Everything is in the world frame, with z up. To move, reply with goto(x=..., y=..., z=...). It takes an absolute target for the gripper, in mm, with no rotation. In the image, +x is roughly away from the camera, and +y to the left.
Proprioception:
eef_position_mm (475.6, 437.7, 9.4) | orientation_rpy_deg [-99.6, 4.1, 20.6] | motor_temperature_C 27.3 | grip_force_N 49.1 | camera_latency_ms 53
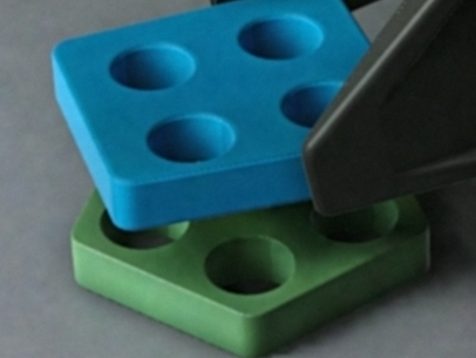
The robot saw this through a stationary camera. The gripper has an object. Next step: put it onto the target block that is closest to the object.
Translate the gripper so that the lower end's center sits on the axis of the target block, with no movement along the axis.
goto(x=474.6, y=435.6, z=9.4)

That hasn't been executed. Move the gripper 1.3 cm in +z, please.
goto(x=475.6, y=437.7, z=22.4)
